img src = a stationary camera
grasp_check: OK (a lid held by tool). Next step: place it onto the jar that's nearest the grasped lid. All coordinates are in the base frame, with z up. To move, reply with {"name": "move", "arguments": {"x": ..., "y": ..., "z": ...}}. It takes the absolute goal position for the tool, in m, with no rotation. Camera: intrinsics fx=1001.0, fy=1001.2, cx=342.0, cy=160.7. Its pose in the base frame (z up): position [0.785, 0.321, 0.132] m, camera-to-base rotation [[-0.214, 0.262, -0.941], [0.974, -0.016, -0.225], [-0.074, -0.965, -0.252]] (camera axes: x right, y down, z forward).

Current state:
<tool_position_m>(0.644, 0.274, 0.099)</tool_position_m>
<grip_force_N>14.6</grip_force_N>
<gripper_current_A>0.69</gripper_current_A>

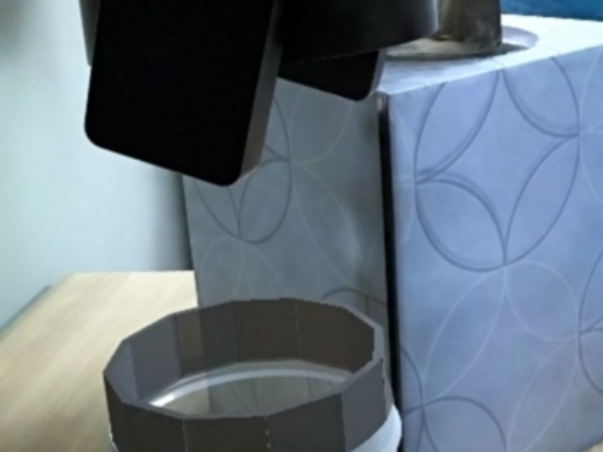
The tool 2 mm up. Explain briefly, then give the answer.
Now at (0.644, 0.274, 0.099)
Move by (0.000, 0.000, 0.002)
x: 0.644 + 0.000 = 0.644
y: 0.274 + 0.000 = 0.274
z: 0.099 + 0.002 = 0.101
=> {"name": "move", "arguments": {"x": 0.644, "y": 0.274, "z": 0.101}}
